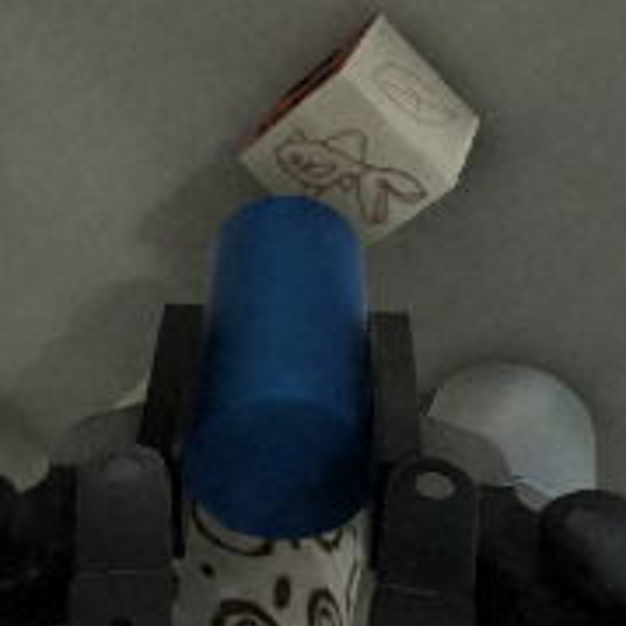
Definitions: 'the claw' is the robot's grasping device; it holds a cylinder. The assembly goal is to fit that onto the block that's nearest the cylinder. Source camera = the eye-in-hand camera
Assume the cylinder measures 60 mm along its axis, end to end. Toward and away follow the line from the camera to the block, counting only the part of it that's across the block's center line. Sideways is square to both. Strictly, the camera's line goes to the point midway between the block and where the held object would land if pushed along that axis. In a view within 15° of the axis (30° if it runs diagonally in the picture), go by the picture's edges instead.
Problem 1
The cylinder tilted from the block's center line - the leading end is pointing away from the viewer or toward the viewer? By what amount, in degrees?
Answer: Away, 7 degrees
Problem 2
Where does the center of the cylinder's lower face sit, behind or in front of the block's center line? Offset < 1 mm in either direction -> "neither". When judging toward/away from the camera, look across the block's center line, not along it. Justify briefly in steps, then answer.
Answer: Leading end at [286, 259], block at [341, 172]
Gap along the axis ≈ 7.0 mm
Pushed straight on, it lands at [297, 241]
Its miss has a component of 81.1 px away from the viewer
Scale that way ≈ 4.37 px/mm
Offset = 81.1 / 4.37 = 18.6 mm
So: Behind
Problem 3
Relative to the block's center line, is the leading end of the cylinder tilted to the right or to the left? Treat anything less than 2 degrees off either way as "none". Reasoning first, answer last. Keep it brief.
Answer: Leading end at [286, 259]
50 mm back along its center line: [281, 429]
If it were straight, that would be at [195, 419]
The difference has a component of 79.4 px to the right
At about 6.35 px/mm, that's 79.4 / 6.35 = 12.5 mm
Its tail end leans asin(12.5 / 50) = 14° that way, so its leading end points to the left
So: Left
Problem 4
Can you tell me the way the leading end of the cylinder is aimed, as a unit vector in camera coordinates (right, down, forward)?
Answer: [0.06, -0.51, 0.86]
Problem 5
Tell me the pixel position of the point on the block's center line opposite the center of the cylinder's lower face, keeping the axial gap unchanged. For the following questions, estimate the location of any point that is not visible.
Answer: [331, 190]
